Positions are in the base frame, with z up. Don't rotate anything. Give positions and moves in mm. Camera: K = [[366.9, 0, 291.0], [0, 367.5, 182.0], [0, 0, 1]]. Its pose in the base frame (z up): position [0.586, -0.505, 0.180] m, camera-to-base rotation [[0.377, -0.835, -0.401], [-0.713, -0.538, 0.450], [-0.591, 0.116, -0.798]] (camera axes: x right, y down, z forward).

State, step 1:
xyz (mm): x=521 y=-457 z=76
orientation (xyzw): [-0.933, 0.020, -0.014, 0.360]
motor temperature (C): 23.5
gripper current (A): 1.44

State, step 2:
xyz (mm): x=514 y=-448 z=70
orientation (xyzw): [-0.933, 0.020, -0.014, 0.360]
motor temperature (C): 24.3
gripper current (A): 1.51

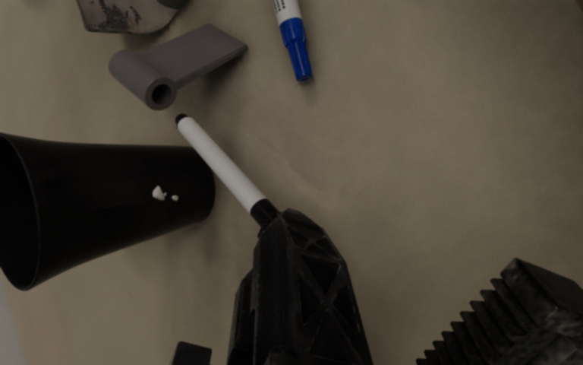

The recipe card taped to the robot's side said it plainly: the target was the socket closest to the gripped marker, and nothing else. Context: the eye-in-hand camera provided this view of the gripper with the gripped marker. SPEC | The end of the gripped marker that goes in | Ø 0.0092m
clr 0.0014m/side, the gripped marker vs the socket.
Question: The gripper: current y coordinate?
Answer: -448
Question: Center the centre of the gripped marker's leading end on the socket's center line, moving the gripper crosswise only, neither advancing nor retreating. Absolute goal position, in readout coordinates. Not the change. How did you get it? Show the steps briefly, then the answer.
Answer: Now at x=514 y=-448 z=70
Move by x=1 y=0 z=-7
x: 514 + 1 = 515
y: -448 + 0 = -448
z: 70 - 7 = 63
Final answer: x=515 y=-448 z=63
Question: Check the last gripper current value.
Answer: 1.51 A
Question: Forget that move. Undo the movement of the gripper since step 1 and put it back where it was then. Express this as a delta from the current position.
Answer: x=7 y=-9 z=6
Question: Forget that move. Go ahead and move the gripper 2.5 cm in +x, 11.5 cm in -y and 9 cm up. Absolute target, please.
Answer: x=539 y=-563 z=160
